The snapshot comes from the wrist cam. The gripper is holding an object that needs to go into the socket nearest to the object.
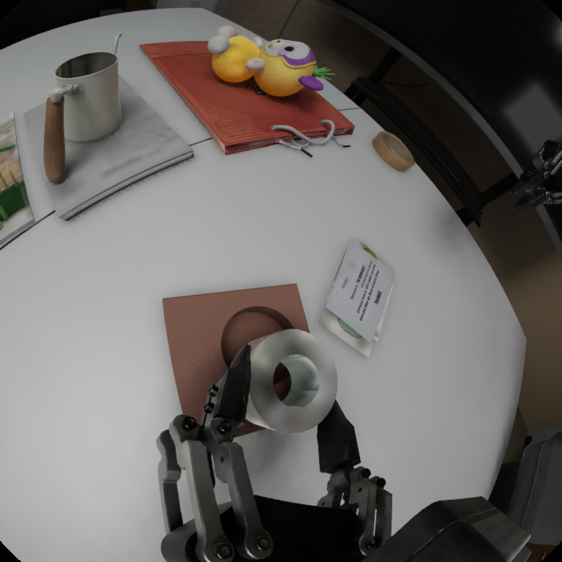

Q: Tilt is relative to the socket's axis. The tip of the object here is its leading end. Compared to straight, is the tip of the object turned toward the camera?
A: Yes
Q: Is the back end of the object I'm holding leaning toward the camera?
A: No.
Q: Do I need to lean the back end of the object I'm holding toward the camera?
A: Yes.
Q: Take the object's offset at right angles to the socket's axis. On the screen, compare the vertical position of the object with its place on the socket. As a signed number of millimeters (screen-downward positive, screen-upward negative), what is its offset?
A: +27.8 mm
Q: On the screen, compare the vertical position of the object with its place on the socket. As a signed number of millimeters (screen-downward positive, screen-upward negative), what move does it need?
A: -27.8 mm
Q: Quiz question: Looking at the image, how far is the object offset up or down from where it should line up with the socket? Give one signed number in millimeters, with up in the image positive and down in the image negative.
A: -27.8 mm
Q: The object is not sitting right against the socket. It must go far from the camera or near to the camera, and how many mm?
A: Far from the camera, by 8.4 mm.
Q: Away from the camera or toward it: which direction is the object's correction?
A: Away from the camera.
